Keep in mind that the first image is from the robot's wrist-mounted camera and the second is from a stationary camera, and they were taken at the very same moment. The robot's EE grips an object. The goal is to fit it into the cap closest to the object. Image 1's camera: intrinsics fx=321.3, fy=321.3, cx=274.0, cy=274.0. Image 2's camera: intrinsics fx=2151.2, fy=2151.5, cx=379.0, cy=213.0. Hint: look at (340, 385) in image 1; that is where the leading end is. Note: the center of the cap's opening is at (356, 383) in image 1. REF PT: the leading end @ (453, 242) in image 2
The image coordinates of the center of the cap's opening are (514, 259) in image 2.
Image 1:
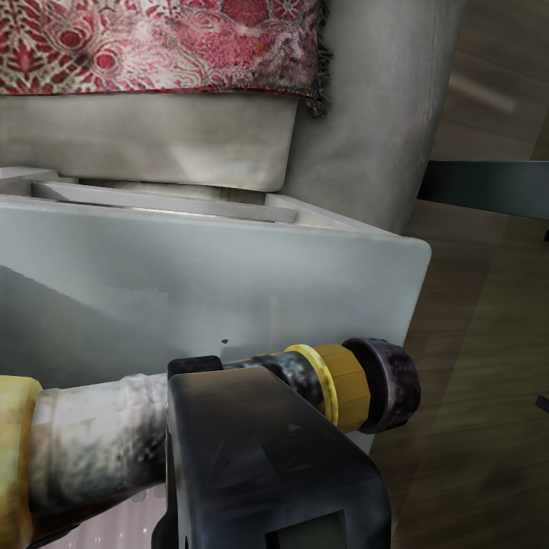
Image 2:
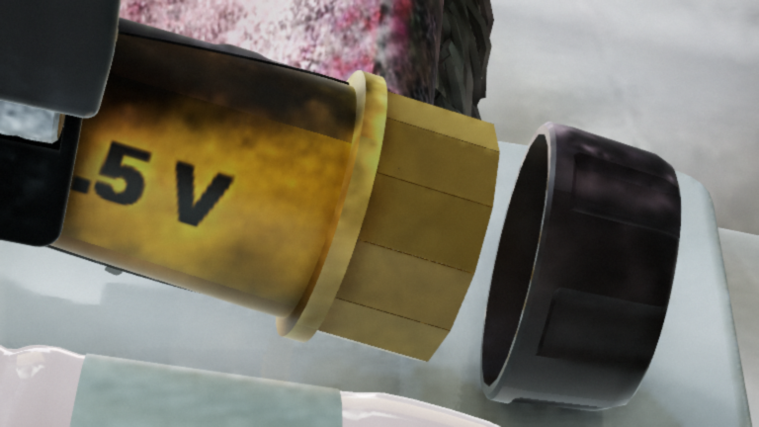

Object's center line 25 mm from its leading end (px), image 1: (301, 394)
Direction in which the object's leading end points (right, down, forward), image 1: [0.88, -0.02, 0.47]
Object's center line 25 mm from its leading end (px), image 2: (323, 204)
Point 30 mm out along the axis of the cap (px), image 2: (354, 225)
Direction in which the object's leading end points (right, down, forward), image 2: [0.94, 0.28, 0.19]
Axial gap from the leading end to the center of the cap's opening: 12 mm
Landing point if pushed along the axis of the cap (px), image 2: (515, 256)
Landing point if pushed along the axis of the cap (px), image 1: (357, 384)

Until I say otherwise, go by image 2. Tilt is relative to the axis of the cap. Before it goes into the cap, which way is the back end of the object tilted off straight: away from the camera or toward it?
The back end is tilted 6° toward the camera.

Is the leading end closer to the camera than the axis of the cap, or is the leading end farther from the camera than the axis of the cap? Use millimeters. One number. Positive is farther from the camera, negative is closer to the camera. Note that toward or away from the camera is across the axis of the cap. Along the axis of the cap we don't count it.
0

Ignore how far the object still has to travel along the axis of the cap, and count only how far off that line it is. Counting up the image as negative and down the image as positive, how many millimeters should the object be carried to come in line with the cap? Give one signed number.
+1 mm

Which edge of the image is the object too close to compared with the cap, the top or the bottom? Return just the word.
top

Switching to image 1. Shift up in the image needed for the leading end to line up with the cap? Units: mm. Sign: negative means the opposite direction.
0
